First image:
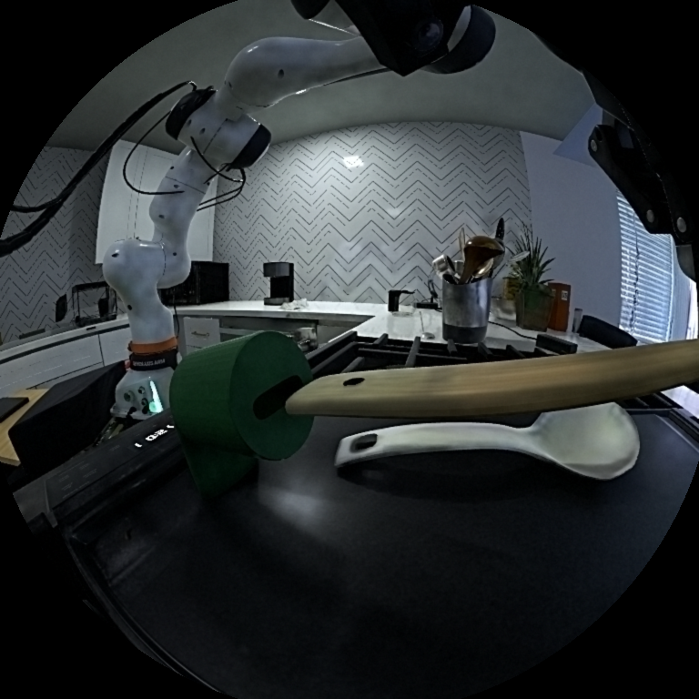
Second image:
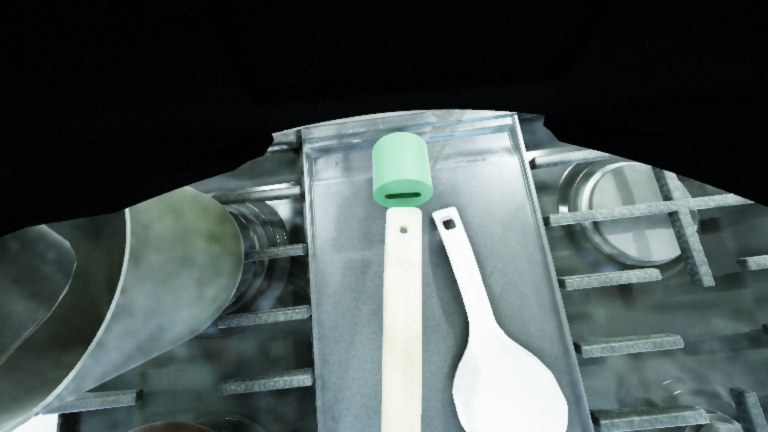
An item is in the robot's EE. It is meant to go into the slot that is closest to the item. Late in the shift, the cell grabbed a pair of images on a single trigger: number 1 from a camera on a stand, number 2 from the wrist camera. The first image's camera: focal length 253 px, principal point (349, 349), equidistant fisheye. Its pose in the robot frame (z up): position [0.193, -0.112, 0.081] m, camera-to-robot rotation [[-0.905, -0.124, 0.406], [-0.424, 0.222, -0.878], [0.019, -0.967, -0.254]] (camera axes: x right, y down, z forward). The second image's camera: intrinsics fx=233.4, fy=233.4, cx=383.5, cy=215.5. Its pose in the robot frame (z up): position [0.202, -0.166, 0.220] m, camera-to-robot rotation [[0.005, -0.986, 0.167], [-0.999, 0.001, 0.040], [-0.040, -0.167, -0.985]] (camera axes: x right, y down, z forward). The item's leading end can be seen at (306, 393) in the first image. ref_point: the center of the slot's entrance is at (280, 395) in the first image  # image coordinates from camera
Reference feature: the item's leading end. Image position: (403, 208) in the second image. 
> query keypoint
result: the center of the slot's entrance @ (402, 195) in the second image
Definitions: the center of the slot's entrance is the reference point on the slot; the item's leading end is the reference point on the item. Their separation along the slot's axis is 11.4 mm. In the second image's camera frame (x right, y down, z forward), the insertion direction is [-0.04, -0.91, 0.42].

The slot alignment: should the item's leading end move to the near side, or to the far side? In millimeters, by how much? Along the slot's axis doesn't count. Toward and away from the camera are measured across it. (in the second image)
Far side, 0.1 mm

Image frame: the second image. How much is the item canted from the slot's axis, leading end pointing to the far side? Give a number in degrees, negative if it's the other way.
-1

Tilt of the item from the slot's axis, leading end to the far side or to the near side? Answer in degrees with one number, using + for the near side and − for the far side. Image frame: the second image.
1
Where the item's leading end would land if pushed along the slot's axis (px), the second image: (402, 195)
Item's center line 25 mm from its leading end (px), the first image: (378, 391)
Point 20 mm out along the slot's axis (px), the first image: (329, 392)

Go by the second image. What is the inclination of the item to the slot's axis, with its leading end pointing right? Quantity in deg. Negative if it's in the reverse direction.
4
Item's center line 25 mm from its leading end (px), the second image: (403, 240)
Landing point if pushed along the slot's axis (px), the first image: (280, 394)
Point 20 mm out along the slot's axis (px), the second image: (404, 219)
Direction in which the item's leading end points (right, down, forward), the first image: [-0.87, 0.11, 0.47]
